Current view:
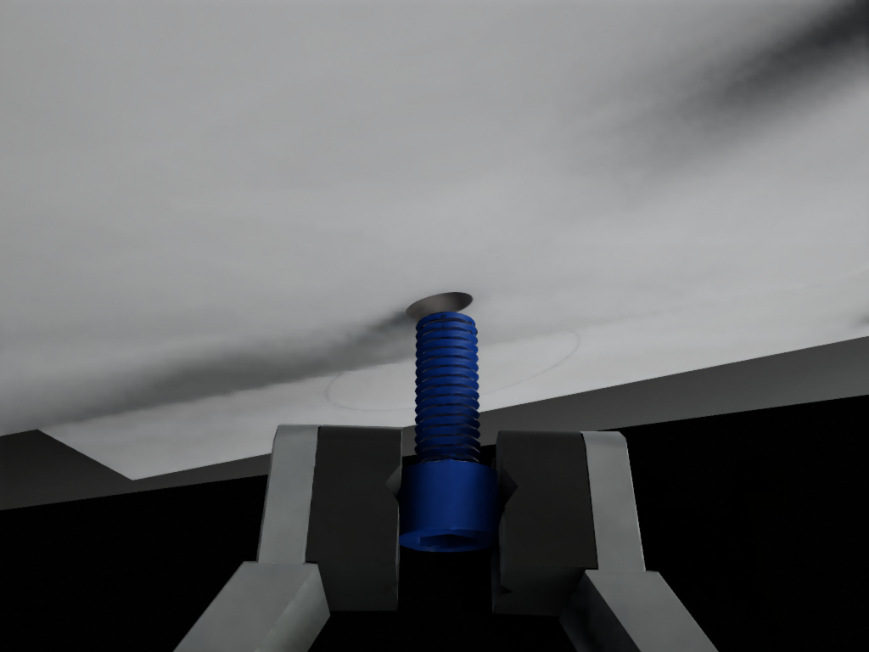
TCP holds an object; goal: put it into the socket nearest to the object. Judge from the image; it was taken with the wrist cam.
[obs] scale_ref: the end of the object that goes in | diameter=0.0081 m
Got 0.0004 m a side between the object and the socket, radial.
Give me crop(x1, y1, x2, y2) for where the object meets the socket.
crop(280, 210, 630, 560)
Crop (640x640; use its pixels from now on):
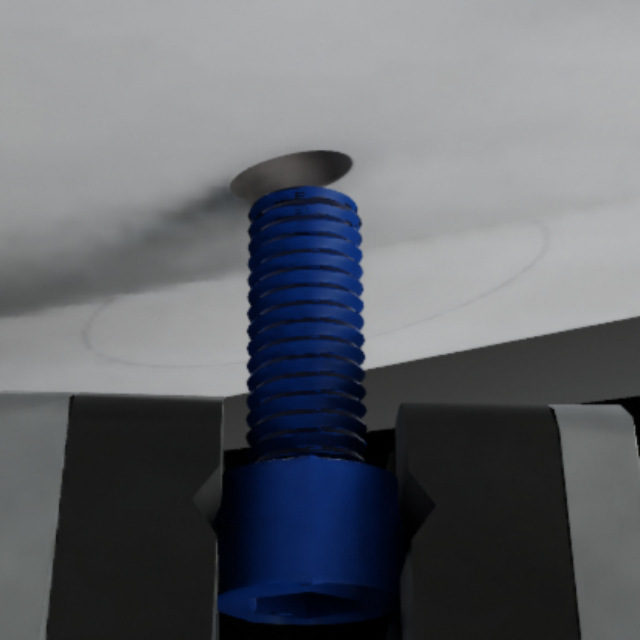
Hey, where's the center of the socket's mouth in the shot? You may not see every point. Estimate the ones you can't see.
(291, 177)
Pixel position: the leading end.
(304, 212)
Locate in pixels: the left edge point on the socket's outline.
(231, 191)
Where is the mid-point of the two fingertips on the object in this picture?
(308, 420)
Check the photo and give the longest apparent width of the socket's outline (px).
122
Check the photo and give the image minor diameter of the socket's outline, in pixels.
41
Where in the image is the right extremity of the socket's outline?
(351, 163)
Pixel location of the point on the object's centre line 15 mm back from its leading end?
(306, 408)
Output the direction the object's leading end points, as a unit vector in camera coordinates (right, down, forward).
[0.00, -0.89, 0.45]
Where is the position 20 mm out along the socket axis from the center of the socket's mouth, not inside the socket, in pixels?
(351, 442)
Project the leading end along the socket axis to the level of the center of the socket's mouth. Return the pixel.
(296, 175)
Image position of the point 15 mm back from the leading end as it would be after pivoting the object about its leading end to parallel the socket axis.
(350, 411)
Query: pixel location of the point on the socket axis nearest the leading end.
(299, 214)
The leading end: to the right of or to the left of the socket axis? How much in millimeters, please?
0.4 mm right
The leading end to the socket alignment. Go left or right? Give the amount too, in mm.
0.4 mm left
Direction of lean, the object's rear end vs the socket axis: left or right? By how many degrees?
11 deg left
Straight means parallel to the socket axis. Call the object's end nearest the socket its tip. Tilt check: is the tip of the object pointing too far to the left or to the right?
right
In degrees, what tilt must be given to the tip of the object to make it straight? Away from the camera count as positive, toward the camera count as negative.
-9°
